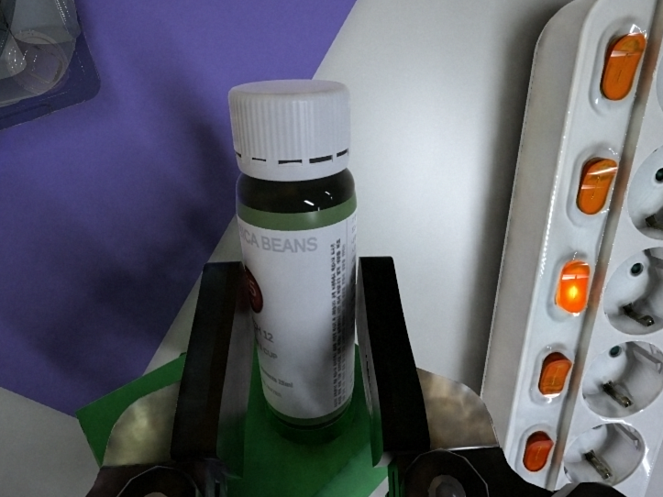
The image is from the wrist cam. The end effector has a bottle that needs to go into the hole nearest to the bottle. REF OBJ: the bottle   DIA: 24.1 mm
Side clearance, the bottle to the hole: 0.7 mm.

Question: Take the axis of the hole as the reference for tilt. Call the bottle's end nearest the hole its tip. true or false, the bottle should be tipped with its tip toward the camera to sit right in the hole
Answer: false
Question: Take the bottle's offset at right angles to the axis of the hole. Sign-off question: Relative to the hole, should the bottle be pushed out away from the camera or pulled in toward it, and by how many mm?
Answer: Out away from the camera, 1.8 mm
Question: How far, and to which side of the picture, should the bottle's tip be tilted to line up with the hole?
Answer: 5° to the left
